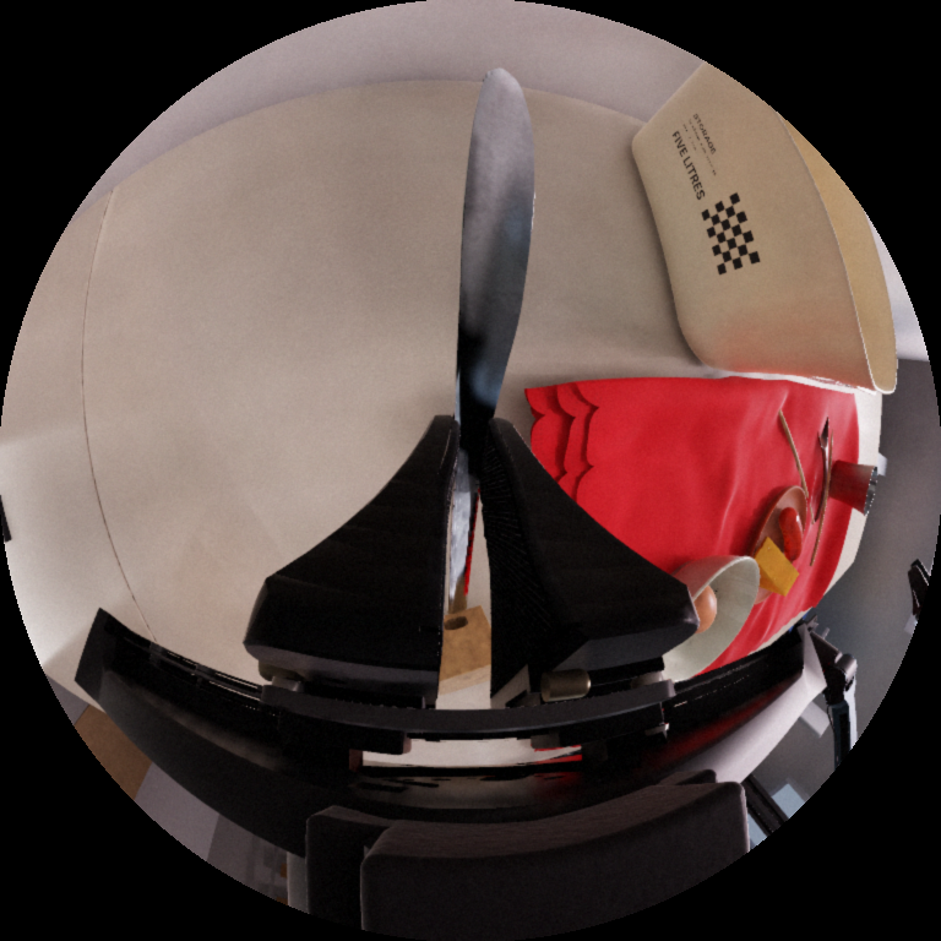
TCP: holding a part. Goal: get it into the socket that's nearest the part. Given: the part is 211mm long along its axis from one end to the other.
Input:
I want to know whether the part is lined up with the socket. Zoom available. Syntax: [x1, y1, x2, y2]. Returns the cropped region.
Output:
[390, 560, 520, 690]
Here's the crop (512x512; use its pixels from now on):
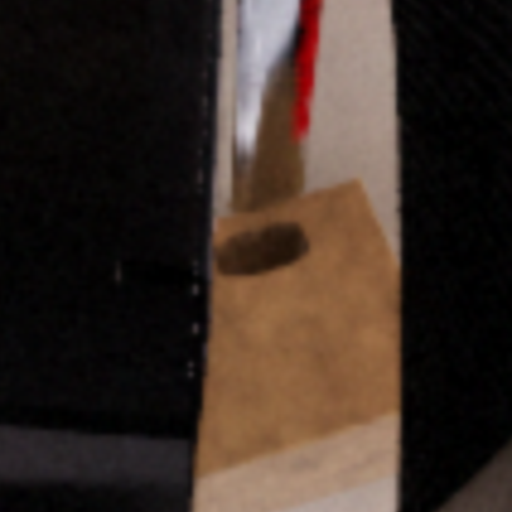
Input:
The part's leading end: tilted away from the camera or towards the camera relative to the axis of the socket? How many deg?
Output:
0.3° away
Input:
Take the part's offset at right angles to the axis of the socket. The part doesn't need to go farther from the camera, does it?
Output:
No, it doesn't.
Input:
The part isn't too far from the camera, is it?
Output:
Yes, it is.
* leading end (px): (264, 199)
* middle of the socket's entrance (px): (261, 250)
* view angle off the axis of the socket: 23.4°
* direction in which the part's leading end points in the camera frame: [-0.07, 0.76, 0.64]
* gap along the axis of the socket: 14 mm
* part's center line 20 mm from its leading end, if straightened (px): (268, 132)
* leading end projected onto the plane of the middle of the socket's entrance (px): (261, 238)
